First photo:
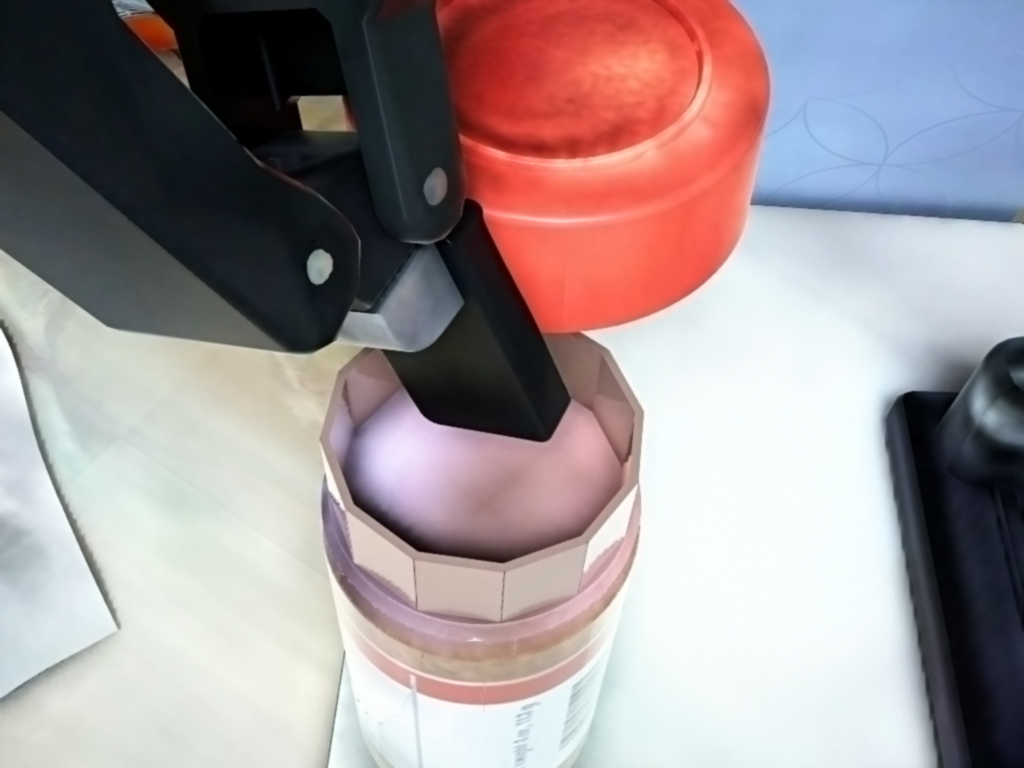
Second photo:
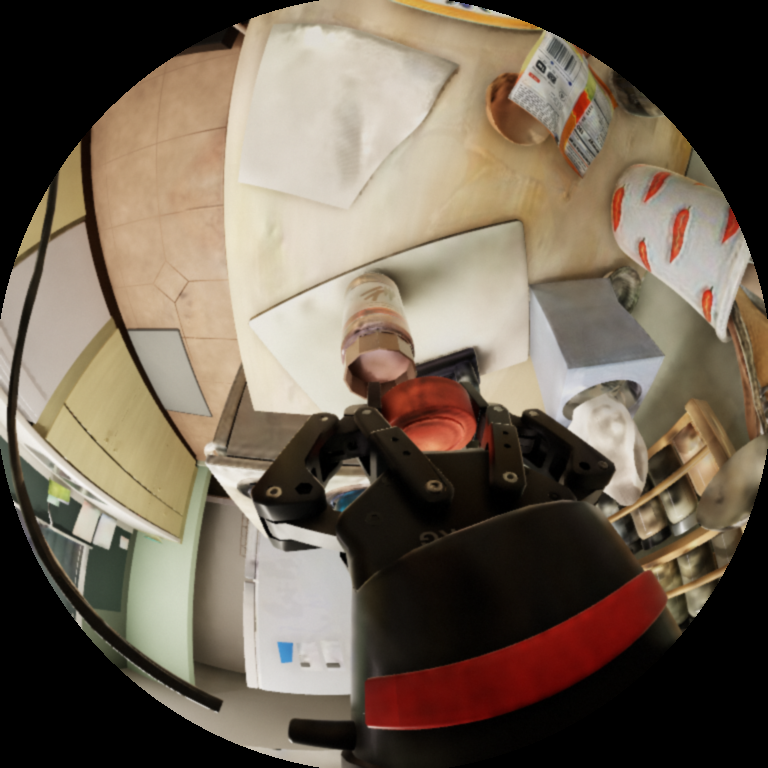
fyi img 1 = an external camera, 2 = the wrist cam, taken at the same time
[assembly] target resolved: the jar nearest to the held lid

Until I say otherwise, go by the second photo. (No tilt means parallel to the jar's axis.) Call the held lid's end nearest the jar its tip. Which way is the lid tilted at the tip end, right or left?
Right
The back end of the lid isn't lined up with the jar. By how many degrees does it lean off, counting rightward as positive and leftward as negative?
-2°
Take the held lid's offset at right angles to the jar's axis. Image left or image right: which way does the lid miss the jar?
Image right
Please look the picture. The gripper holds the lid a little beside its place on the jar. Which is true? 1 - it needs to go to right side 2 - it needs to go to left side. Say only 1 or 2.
2
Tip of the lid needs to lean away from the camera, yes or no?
No
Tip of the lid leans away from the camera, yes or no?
Yes
